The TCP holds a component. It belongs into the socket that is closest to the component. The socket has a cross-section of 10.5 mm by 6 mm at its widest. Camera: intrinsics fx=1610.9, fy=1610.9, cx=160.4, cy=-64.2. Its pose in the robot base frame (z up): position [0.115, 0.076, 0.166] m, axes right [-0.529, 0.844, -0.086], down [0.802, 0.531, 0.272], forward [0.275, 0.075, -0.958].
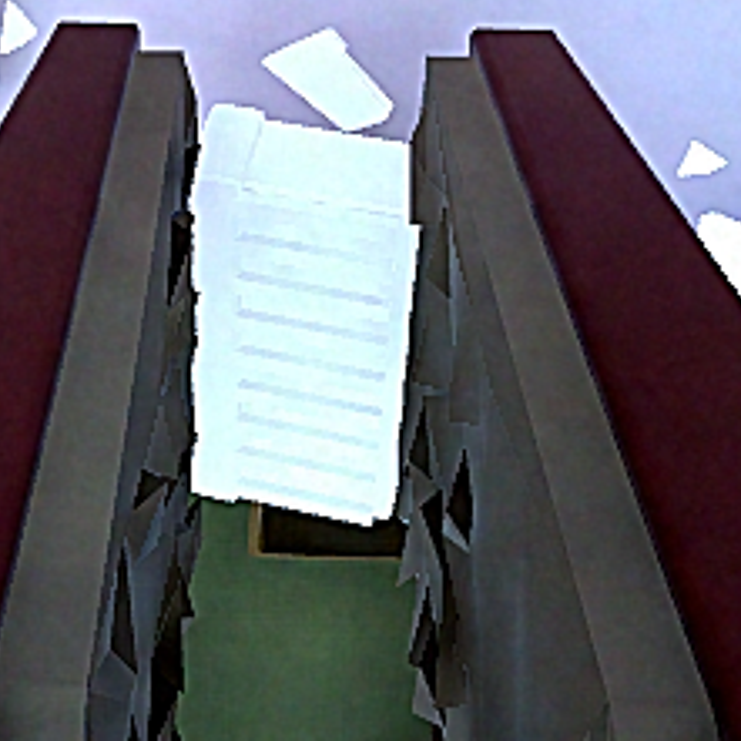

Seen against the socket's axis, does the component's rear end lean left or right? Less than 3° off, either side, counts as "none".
none

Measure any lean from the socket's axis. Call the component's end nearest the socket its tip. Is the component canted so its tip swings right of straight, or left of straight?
Left

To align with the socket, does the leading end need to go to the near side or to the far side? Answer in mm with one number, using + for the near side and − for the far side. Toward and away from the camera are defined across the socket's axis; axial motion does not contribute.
-8.5

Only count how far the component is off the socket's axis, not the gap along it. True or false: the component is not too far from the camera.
True

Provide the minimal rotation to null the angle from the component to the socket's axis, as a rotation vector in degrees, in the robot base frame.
[10, -16, 2]

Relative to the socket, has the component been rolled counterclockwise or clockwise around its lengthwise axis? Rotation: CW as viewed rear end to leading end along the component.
clockwise

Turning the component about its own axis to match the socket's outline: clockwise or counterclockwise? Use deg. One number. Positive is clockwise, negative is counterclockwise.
-11

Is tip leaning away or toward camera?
away

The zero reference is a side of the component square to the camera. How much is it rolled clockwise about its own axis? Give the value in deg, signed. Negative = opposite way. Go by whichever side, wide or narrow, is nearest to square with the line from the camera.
+10

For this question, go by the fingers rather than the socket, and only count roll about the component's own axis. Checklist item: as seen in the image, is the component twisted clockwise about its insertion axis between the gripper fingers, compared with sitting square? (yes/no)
Yes

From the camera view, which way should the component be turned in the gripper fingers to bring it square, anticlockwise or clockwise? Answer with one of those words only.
anticlockwise

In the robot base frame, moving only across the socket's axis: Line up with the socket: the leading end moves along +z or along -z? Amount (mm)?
-z, 8.5 mm

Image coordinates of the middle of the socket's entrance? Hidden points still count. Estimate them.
[355, 521]

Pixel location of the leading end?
[297, 474]

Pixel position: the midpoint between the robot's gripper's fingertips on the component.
[299, 284]

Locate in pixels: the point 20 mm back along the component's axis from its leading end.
[309, 164]

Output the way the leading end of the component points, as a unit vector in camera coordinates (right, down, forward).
[0.02, 0.82, 0.57]

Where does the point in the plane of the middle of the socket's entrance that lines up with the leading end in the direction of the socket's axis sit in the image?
[299, 626]
